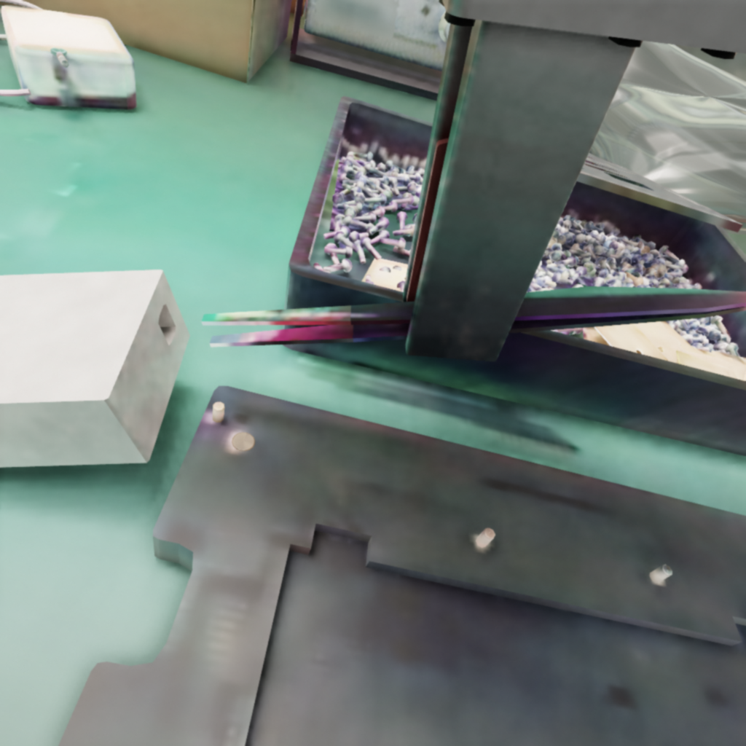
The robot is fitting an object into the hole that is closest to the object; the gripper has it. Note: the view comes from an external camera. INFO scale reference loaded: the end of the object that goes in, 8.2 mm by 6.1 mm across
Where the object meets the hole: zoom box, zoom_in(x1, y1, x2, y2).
zoom_in(100, 220, 360, 480)
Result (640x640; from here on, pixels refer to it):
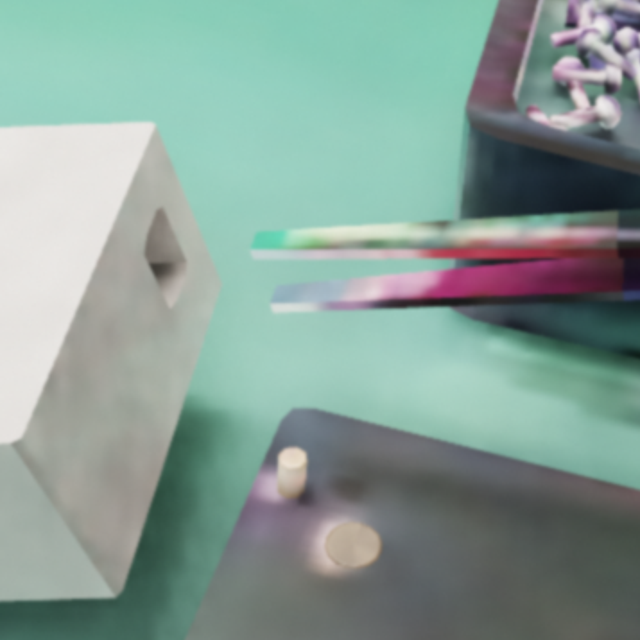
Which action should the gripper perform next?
Roll the object 6° anticlockwise, as seen from its rear end. Shift the object 1.9 mm toward the top of the picture and 4.9 mm further from the camera. Then guide it straight in.
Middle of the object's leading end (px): (264, 272)
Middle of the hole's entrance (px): (166, 258)
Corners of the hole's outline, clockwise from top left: (160, 201), (189, 266), (172, 314), (141, 248)
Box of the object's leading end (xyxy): [249, 231, 278, 313]
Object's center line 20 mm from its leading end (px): (454, 262)
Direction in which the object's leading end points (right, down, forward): [-1.00, 0.05, 0.03]
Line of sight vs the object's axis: 71°
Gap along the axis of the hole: 12.1 mm
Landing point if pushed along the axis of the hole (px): (148, 276)
